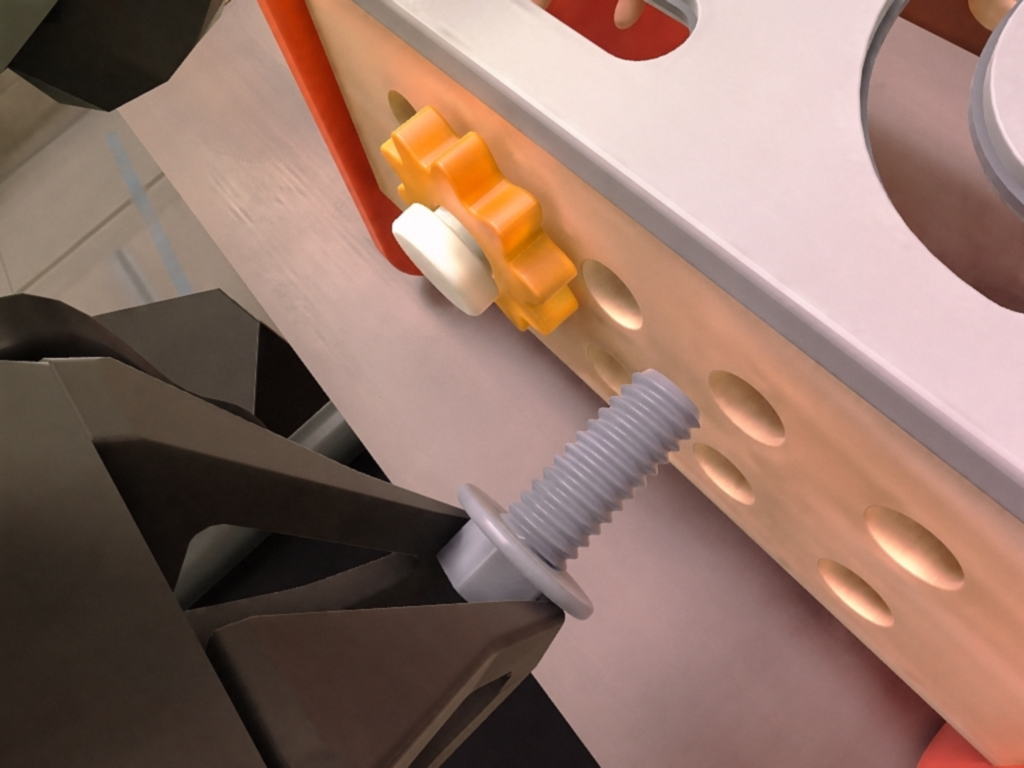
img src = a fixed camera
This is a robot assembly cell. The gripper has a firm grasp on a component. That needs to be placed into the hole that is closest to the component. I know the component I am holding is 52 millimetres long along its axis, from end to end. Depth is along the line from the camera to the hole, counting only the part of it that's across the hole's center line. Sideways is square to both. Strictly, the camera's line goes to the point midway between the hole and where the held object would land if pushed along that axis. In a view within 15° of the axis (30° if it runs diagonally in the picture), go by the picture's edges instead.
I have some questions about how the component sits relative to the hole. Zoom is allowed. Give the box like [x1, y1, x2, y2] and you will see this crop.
[440, 210, 890, 660]
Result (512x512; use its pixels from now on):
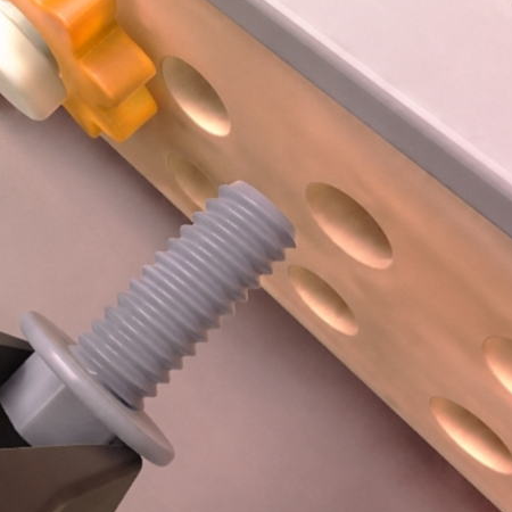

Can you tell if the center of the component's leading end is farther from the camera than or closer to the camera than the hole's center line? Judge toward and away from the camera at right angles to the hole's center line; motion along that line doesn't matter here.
Farther

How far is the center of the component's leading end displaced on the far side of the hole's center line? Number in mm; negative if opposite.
2.4

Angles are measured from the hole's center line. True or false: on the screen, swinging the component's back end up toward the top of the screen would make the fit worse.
False

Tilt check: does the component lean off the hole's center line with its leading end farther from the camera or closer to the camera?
Closer

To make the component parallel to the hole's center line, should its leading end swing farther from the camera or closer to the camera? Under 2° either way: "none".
Farther
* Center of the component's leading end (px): [268, 208]
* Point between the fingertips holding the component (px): [75, 428]
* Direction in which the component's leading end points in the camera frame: [0.70, -0.72, 0.04]
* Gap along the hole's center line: 6.9 mm
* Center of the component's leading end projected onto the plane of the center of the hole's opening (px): [298, 182]
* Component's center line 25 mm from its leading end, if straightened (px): [155, 308]
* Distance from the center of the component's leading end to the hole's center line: 10.5 mm
